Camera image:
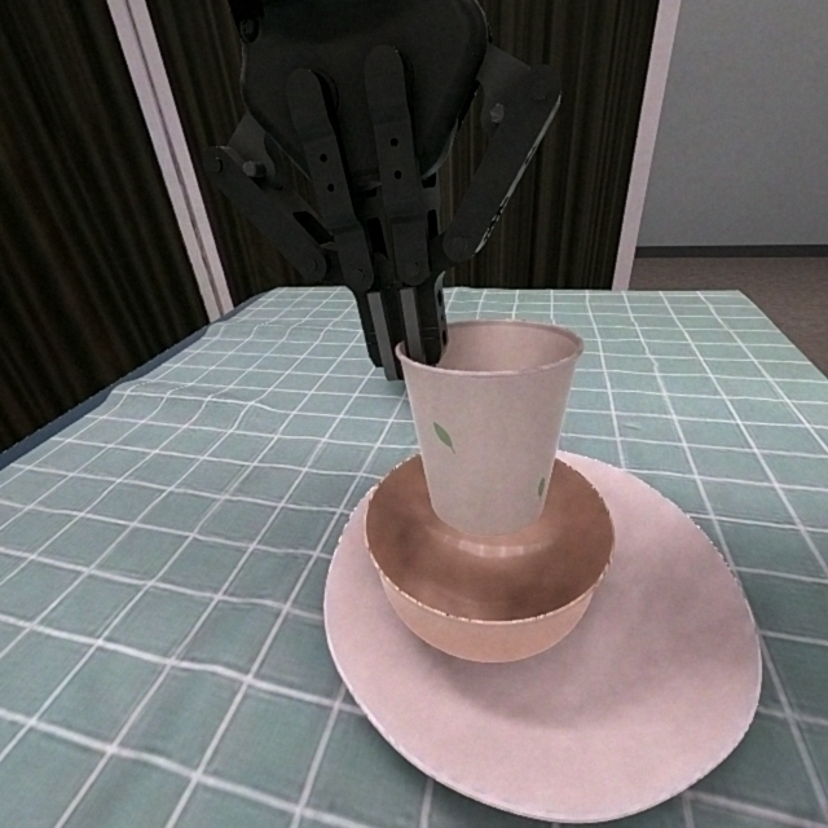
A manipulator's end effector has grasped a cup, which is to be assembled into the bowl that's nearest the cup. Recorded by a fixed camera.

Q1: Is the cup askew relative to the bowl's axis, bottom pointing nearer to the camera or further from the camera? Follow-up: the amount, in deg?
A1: 8° nearer
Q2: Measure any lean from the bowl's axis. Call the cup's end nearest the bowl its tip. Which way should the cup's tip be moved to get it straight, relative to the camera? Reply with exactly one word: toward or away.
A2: away
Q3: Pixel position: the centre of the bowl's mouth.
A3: [484, 512]
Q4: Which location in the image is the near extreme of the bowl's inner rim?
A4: [481, 620]
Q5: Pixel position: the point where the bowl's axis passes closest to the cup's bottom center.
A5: [484, 501]
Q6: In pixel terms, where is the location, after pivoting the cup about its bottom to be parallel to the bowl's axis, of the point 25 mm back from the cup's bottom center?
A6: [487, 460]
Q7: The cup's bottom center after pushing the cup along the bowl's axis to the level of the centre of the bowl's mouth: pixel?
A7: [486, 513]
